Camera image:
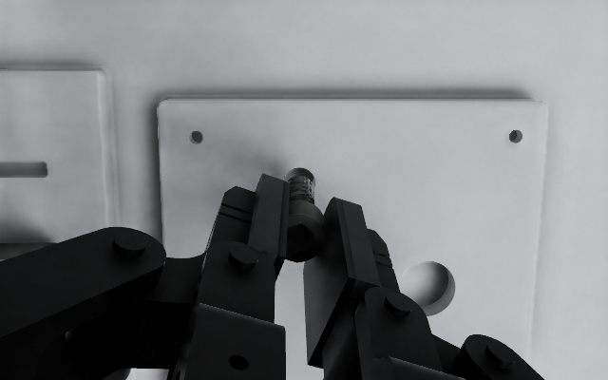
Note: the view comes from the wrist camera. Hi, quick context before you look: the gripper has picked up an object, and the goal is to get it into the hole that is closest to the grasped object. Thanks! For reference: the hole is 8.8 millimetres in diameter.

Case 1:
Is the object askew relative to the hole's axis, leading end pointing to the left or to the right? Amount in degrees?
Right, 1 degree
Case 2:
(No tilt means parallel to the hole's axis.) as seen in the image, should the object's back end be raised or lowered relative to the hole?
it should be raised.
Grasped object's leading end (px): (298, 189)
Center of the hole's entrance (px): (299, 183)
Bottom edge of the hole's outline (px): (299, 198)
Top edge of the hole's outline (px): (299, 167)
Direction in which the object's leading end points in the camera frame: [0.00, -0.41, 0.91]
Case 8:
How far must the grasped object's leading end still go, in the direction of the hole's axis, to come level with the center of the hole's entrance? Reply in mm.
Hard to tell when looking along the axis: roughly 0 to 12 mm. A side view would help.
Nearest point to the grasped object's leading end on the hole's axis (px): (299, 188)
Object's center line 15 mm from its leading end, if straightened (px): (299, 200)
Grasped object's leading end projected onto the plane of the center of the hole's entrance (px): (298, 183)
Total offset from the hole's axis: 0 mm
